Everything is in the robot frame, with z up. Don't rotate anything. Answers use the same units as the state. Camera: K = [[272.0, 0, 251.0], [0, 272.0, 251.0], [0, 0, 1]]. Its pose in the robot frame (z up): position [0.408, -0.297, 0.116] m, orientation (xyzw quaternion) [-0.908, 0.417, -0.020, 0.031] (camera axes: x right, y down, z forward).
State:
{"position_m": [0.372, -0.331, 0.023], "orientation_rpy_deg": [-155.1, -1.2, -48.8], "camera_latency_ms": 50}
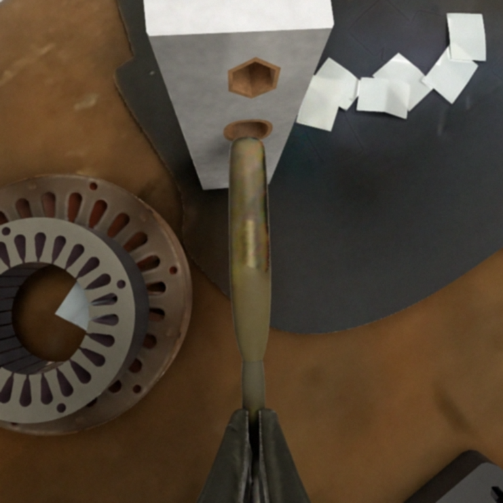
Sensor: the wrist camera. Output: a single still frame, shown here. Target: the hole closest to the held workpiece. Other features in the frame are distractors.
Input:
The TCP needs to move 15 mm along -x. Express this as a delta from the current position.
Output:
[-0.015, 0.000, 0.000]
